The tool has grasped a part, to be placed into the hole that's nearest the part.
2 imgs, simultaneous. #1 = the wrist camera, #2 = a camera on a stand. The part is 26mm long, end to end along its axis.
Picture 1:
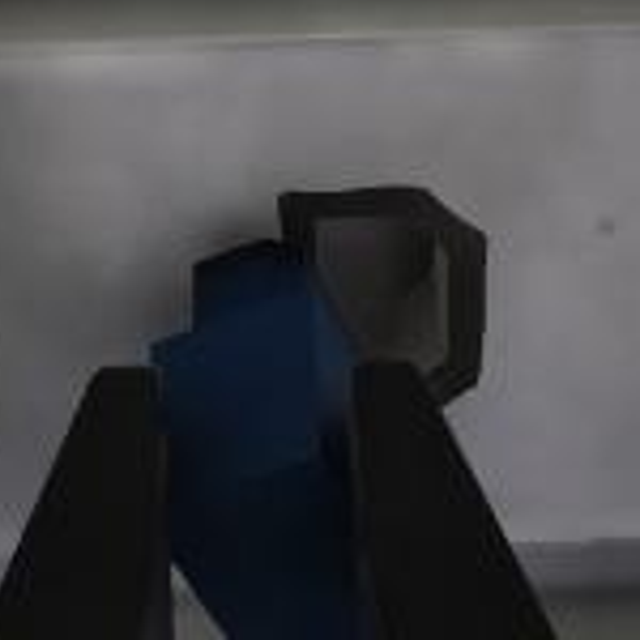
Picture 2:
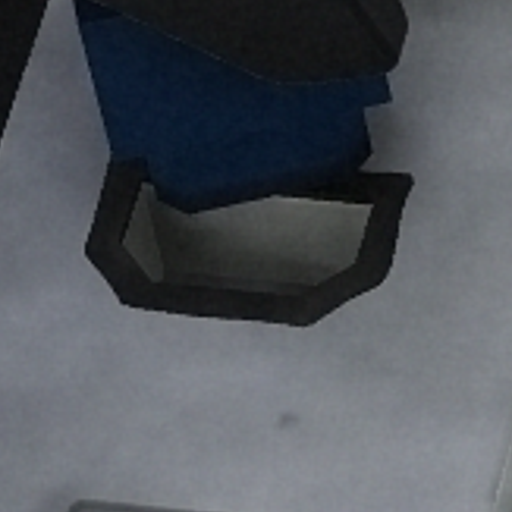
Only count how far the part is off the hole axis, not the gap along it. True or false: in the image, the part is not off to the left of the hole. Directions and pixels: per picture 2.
True
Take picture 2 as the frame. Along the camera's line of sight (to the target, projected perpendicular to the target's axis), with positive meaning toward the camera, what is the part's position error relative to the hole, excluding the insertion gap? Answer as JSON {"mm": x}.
{"mm": -6.5}
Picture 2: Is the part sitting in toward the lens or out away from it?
out
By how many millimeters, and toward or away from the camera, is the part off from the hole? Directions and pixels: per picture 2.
6.5 mm away from the camera.
